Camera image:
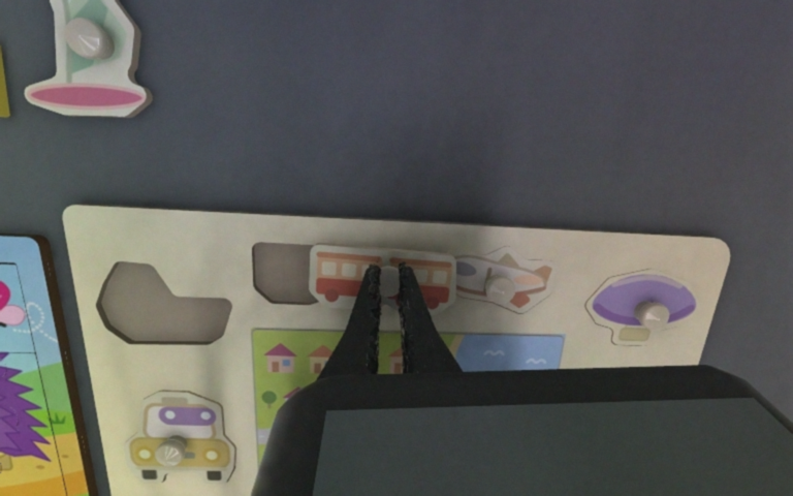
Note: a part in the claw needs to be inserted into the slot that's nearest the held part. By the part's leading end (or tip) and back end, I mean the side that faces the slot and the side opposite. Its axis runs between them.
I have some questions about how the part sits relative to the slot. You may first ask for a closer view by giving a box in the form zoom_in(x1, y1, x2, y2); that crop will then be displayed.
zoom_in(180, 96, 580, 496)
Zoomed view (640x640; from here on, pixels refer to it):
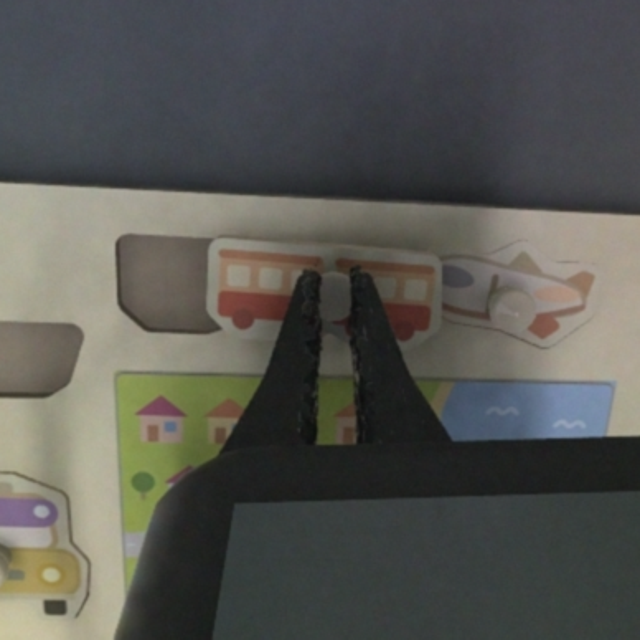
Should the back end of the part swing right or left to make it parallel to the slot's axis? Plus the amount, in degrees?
0°
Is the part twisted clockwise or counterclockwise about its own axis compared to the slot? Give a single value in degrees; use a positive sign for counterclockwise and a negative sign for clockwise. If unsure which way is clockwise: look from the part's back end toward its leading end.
-1
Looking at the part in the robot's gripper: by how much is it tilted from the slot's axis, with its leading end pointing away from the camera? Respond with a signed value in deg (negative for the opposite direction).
1
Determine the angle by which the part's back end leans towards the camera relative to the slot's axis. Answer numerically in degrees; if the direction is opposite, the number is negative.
1
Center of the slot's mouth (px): (234, 288)
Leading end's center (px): (327, 291)
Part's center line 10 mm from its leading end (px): (327, 304)
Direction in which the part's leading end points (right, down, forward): [-0.05, -0.22, 0.97]
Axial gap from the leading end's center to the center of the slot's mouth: 1.8 mm
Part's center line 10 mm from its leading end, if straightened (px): (327, 305)
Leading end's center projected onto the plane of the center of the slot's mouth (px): (326, 289)
